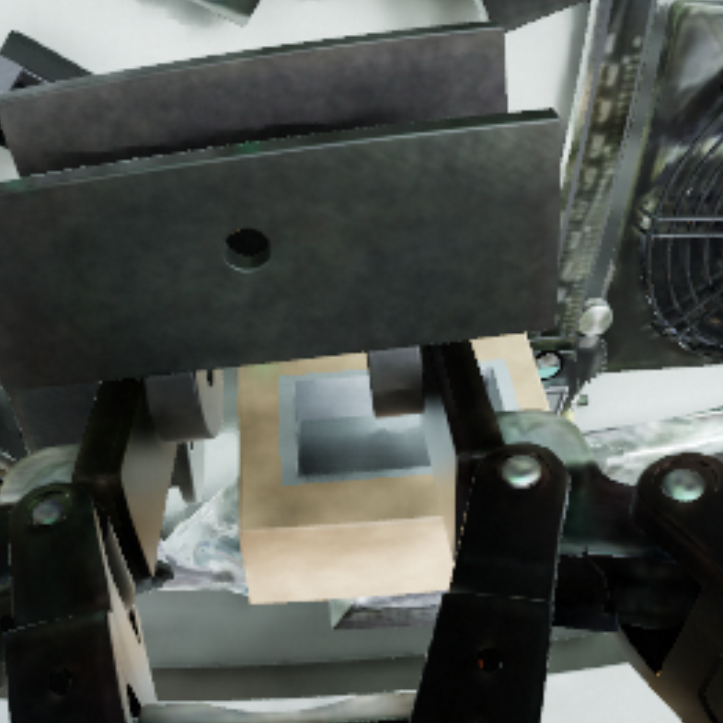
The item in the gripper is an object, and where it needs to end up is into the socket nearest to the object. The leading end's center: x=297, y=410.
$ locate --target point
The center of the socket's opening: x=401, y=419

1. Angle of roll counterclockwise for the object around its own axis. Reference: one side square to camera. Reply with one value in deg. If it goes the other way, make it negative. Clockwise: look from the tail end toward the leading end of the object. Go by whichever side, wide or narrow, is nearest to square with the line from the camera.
-7
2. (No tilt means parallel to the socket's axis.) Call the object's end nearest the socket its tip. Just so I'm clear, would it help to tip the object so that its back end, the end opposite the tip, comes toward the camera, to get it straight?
Yes
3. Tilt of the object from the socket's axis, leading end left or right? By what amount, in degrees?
right, 5°
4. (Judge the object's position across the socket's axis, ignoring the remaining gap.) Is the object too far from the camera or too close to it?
Too close to the camera, by 22 mm.
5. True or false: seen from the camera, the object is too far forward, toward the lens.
True
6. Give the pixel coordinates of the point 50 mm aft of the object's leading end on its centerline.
x=245, y=142
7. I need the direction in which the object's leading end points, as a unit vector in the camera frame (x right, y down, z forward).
[0.18, 0.77, 0.61]
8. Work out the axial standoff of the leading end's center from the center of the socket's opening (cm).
2.8 cm
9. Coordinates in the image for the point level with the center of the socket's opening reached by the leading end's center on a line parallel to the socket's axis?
x=303, y=506
